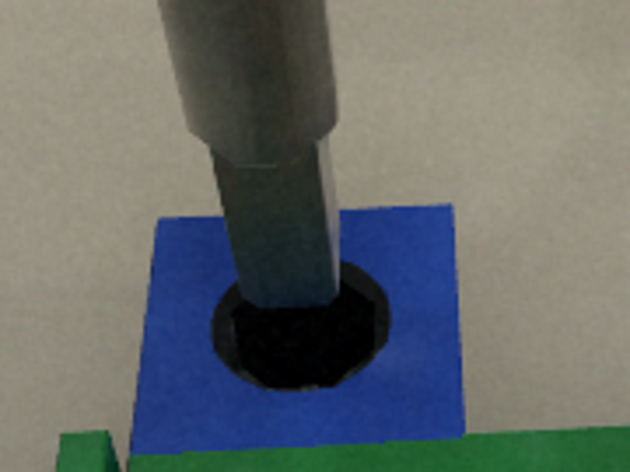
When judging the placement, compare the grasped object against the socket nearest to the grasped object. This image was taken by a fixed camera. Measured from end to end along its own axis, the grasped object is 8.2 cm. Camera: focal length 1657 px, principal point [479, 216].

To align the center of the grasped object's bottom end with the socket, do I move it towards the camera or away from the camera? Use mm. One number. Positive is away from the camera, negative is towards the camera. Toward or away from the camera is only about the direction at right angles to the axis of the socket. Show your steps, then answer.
Leading end at [295, 279], socket at [301, 321]
Gap along the axis ≈ 7.4 mm
Pushed straight in, it lands at [303, 335]
Its miss has a component of 14.2 px towards the camera
Scale that way ≈ 8.57 px/mm
Offset = 14.2 / 8.57 = 1.7 mm
Final answer: 1.7
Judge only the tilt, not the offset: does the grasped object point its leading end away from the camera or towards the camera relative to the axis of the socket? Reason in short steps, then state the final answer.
If it were straight, the grasped object would be seen about 43° from end-on
It's seen about 37° from end-on
Its top leans 43 - 37 = 6° towards the camera, so its leading end points away from the camera
Final answer: away
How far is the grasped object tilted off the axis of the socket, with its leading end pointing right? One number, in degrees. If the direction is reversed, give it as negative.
1
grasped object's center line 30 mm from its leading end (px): [250, 27]
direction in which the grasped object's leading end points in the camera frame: [0.02, 0.62, 0.78]
